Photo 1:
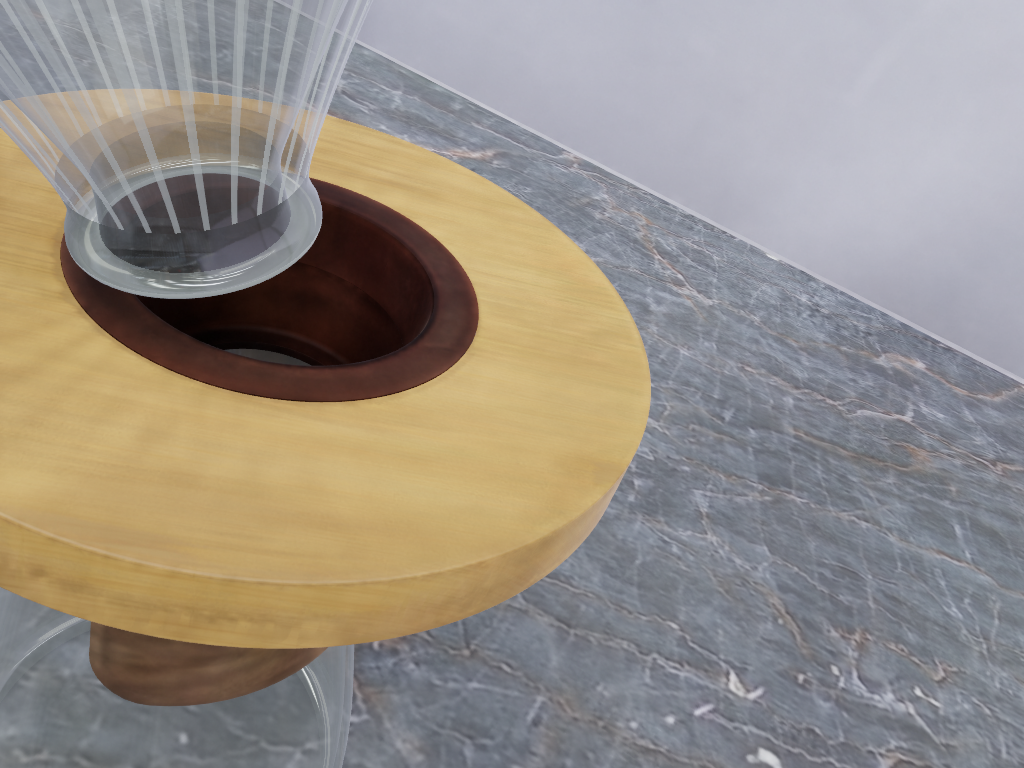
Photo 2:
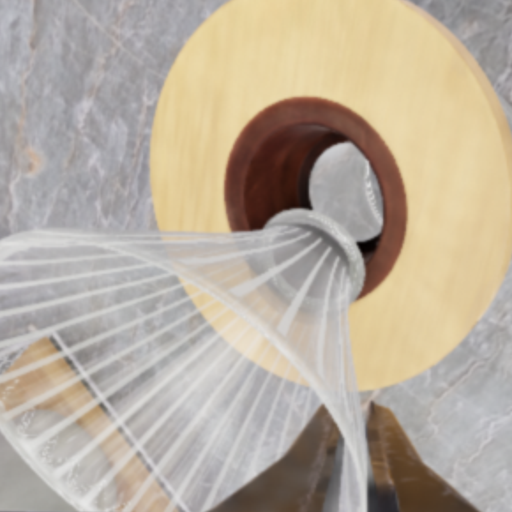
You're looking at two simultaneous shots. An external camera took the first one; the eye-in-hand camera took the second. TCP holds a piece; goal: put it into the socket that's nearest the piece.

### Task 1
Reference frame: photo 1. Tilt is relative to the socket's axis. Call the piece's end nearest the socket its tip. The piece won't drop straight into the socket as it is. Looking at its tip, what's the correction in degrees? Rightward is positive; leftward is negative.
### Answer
-14°
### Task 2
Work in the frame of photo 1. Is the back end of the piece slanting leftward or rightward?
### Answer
It slants leftward.
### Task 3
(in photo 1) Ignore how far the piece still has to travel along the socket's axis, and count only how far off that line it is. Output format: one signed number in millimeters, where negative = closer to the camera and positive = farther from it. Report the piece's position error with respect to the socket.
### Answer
-7
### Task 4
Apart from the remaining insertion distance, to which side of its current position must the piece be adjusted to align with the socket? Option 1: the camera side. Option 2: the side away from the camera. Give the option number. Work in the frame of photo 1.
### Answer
2
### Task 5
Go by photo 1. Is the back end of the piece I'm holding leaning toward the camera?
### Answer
Yes.
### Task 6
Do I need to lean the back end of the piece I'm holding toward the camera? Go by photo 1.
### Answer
No.
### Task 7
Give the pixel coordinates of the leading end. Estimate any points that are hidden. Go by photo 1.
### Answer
(199, 226)
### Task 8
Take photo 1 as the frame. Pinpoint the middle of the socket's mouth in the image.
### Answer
(285, 266)
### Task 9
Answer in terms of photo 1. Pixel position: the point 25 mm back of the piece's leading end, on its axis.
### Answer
(163, 50)
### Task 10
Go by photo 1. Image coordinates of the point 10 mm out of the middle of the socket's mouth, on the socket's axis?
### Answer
(295, 209)
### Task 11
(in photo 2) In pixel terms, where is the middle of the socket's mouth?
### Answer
(310, 208)
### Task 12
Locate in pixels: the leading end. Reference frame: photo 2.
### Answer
(312, 260)
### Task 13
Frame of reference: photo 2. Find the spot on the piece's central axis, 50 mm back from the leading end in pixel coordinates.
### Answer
(225, 361)
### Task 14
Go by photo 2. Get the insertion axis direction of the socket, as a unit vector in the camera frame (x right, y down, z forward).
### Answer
[0.40, -0.37, 0.84]
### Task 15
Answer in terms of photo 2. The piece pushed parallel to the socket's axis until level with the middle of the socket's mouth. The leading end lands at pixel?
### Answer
(325, 254)
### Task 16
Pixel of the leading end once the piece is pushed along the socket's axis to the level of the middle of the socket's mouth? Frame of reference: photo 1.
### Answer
(193, 276)
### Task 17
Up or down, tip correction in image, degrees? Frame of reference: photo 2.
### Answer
Down 14°
